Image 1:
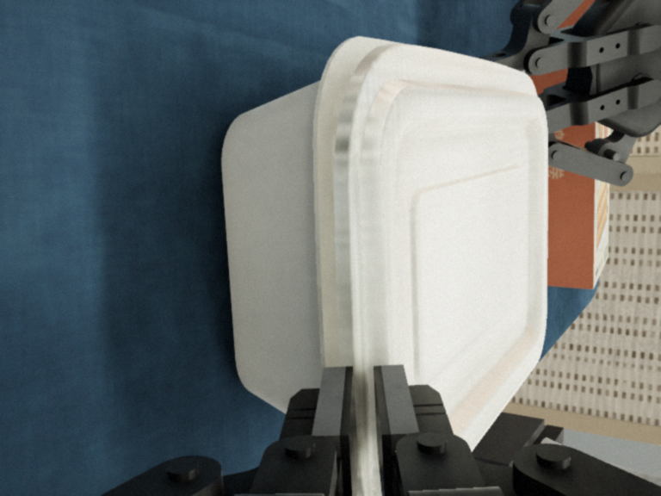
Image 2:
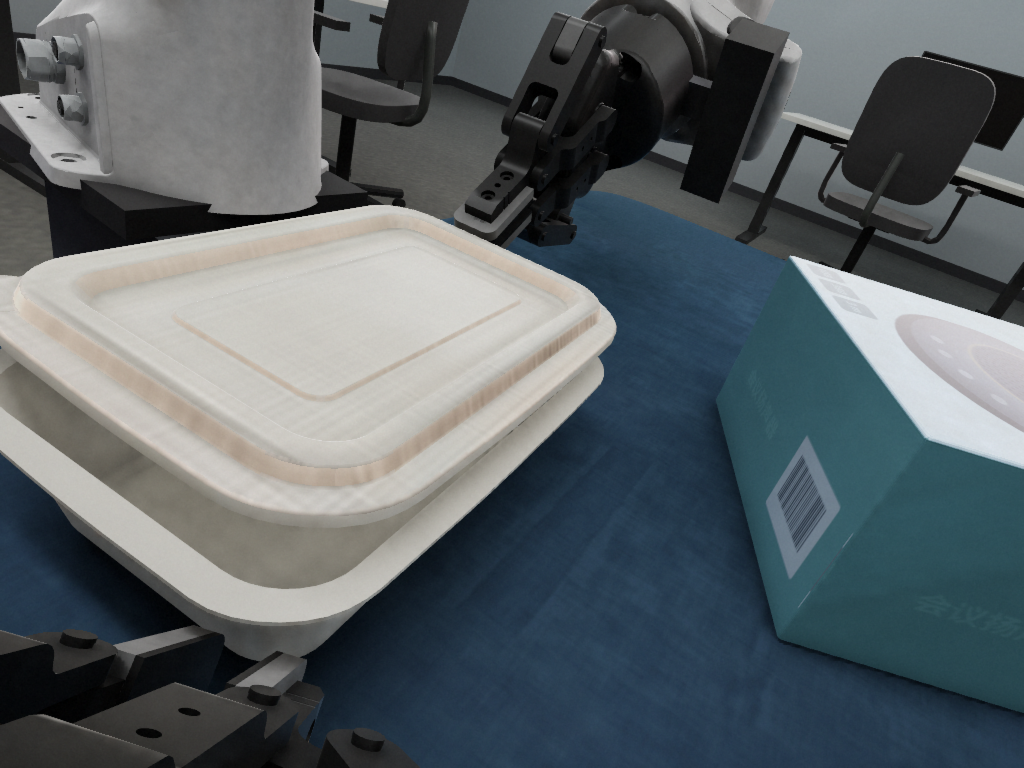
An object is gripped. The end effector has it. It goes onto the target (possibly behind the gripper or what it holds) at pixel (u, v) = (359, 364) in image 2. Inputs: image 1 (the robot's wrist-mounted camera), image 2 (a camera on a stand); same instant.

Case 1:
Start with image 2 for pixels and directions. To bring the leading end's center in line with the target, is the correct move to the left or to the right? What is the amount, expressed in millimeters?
3.0 mm left

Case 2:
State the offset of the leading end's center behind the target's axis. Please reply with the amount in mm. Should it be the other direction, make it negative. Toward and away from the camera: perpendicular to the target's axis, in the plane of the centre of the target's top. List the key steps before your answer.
Image 2: leading end at (376, 314), target at (359, 364)
Image 1: leading end at (469, 255), target at (446, 234)
Let g be the gap along the axis, d the offset away from image 2's camera, and s the offset to the right in image 2
s ≈ 3.0 mm
In image 2 it looks 17.5 mm out along the axis: 0.85 g + 0.52 d = 17.5
In image 1 it looks 8.3 mm out along the axis: 0.94 g - 0.23 d - 0.23 s = 8.3
Solving: g = 12.7 mm, d = 12.9 mm
So: 12.9

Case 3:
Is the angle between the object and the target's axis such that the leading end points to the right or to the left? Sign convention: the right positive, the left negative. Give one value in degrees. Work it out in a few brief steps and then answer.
Leading end at (376, 314)
10 mm back along its center line: (381, 288)
If it were straight, that would be at (380, 288)
The difference has a component of 0.4 px to the right
At about 3.13 px/mm, that's 0.4 / 3.13 = 0.1 mm
Its back end leans asin(0.1 / 10) = 1° that way, so its leading end points to the left
So: -1

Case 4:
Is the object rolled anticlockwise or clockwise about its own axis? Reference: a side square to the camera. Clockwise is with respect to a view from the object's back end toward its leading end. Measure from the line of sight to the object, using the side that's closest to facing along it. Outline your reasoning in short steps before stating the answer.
Across its leading end, its midline runs from (238, 240) to (542, 404)
Square to the camera, that would run from (166, 273) to (559, 351)
So it's rolled about 35° clockwise
So: Clockwise
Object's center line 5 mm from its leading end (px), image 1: (483, 256)
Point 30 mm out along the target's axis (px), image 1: (529, 237)
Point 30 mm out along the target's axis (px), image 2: (372, 281)
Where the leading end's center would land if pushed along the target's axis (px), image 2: (371, 347)
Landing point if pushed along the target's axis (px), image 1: (434, 253)

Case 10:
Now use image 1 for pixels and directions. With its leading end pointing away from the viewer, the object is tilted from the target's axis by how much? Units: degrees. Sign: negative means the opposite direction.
1

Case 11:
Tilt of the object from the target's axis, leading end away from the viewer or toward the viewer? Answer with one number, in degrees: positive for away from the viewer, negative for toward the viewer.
1
